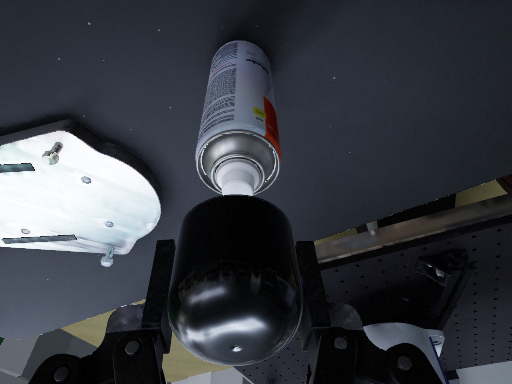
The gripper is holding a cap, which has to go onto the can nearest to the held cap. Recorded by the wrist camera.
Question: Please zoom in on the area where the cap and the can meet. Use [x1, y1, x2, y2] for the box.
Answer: [110, 104, 390, 384]
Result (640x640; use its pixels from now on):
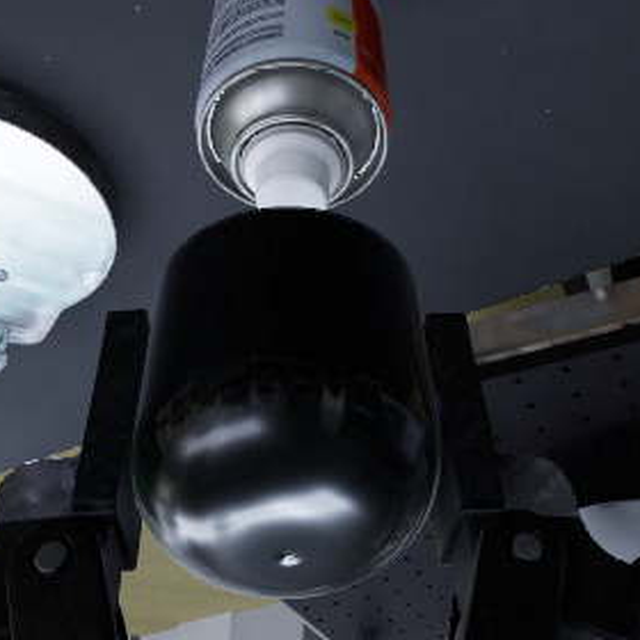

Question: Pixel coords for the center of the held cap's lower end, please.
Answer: [287, 310]

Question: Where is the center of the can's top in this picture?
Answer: [292, 204]

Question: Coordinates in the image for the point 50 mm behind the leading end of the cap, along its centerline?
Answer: [287, 543]

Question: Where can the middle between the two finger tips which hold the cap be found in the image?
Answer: [289, 329]

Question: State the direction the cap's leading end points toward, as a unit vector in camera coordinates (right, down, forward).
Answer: [-0.05, -0.59, 0.81]

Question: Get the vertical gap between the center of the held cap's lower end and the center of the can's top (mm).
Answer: 37.8 mm

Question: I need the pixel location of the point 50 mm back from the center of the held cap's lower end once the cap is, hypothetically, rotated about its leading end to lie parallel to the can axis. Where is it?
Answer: [281, 561]

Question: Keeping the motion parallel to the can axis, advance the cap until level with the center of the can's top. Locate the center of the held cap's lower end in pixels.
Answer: [290, 186]

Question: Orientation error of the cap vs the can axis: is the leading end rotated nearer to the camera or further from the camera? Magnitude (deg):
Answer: Further, 6 degrees

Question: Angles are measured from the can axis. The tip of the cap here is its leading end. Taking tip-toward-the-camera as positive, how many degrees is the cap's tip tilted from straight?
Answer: -6 degrees

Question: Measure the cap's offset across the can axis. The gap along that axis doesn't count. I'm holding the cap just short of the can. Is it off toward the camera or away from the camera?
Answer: It's off toward the camera.
